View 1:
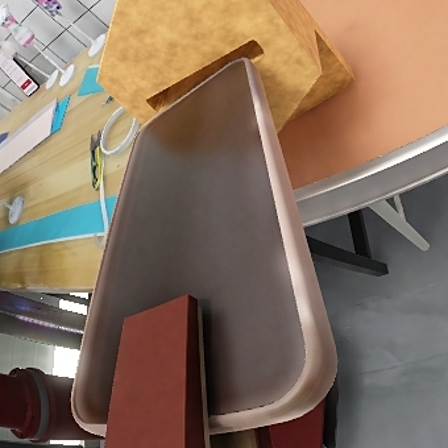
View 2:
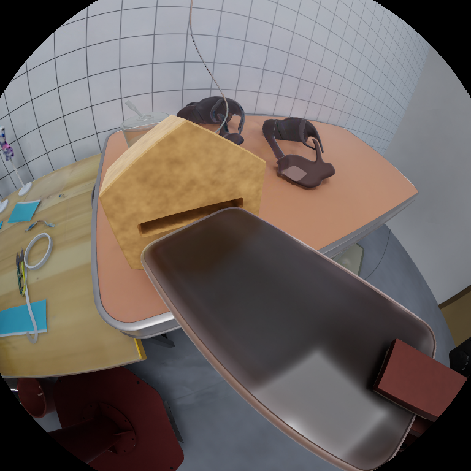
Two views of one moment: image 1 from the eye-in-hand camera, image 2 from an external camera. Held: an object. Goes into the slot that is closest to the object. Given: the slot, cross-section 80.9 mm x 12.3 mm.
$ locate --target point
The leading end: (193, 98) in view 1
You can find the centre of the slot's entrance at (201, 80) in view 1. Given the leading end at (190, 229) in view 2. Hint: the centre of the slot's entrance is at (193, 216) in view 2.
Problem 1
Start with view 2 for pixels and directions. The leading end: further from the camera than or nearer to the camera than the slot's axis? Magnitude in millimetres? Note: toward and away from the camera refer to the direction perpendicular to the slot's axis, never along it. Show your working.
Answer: View 2: leading end at (190, 229), slot at (193, 216)
View 1: leading end at (193, 98), slot at (201, 80)
Let g be the gap along the axis, d the offset away from view 2's camera, and s the offset to the right in view 2
s ≈ -6.1 mm
In view 2 it looks 6.6 mm out along the axis: 0.61 g + 0.79 d + 0.03 s = 6.6
In view 1 it looks -1.4 mm across the axis (right is positive): 0.92 d + 0.39 s = -1.4
Solving: g = 9.7 mm, d = 1.1 mm
Answer: 1.1 mm further

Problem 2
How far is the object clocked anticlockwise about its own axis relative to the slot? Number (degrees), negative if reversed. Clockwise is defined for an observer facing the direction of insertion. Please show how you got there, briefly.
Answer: Across its leading end, its midline runs from (147, 250) to (227, 211)
Matched to the slot, that would run from (147, 249) to (227, 212)
So it's rolled about 1° anticlockwise
Answer: 1

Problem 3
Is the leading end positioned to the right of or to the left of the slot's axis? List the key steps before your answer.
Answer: Leading end at (190, 229), slot at (193, 216)
Gap along the axis ≈ 9.5 mm
Pushed straight in, it lands at (186, 221)
Its miss has a component of 8.5 px to the left
Scale that way ≈ 1.39 px/mm
Offset = 8.5 / 1.39 = 6.1 mm
Answer: left

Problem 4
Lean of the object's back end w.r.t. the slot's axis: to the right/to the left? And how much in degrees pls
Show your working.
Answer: Leading end at (190, 229)
50 mm back along its center line: (240, 271)
If it were straight, that would be at (220, 286)
The difference has a component of 24.9 px to the right
At about 1.94 px/mm, that's 24.9 / 1.94 = 12.8 mm
Its back end leans asin(12.8 / 50) = 15° that way, so its leading end points to the left
Answer: 15 deg right
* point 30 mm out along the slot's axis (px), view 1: (191, 117)
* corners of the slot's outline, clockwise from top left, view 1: (144, 100), (254, 38), (267, 55), (158, 113)
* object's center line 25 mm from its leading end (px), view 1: (192, 122)
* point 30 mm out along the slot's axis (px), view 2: (208, 243)
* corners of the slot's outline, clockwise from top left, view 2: (136, 224), (243, 197), (242, 210), (141, 238)
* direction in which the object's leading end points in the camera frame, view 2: [-0.66, -0.46, 0.59]
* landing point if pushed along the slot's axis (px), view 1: (196, 87)
